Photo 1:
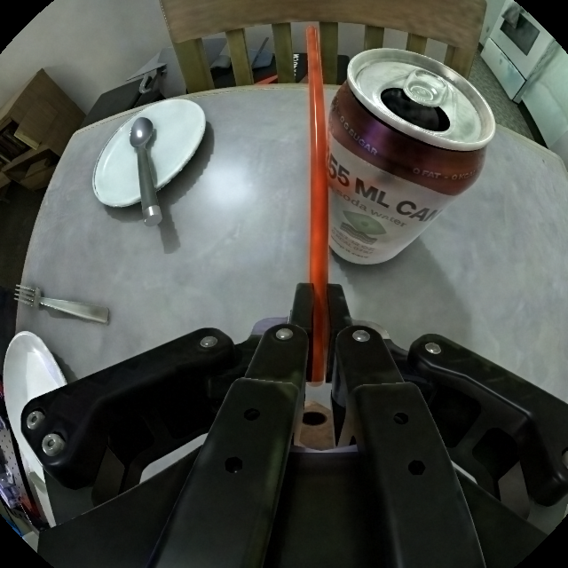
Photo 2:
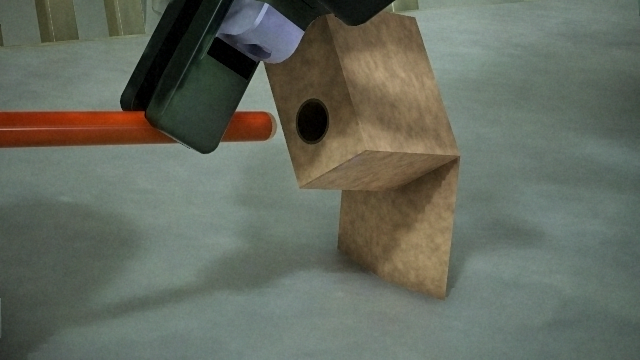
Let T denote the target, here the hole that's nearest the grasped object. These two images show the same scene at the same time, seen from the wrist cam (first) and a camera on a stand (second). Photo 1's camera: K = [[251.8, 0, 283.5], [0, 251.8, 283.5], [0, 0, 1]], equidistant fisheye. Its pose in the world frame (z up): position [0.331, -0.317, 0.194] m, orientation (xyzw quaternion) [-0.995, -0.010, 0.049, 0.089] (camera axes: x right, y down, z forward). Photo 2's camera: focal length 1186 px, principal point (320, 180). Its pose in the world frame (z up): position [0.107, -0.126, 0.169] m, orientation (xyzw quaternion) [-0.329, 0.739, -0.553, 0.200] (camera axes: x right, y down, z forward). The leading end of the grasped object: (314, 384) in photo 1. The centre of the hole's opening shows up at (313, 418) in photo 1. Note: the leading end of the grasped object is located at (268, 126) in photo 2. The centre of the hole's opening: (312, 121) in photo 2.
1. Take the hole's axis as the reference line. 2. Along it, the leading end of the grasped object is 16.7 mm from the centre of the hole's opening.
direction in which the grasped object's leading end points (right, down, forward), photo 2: [0.70, -0.04, 0.71]
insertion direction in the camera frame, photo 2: [0.68, 0.02, 0.73]
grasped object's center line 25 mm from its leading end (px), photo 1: (317, 329)
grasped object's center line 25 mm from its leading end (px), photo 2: (198, 127)
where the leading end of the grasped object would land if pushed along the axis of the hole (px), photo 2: (310, 129)
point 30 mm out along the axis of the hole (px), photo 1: (316, 358)
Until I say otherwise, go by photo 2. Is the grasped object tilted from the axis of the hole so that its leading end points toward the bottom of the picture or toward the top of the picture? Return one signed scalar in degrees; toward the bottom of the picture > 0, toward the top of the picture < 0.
-4
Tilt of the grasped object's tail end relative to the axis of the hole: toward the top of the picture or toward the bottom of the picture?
down
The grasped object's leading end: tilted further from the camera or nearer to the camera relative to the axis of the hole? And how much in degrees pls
1 degree nearer
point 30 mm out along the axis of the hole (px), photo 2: (234, 114)
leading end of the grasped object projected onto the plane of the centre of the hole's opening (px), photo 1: (312, 415)
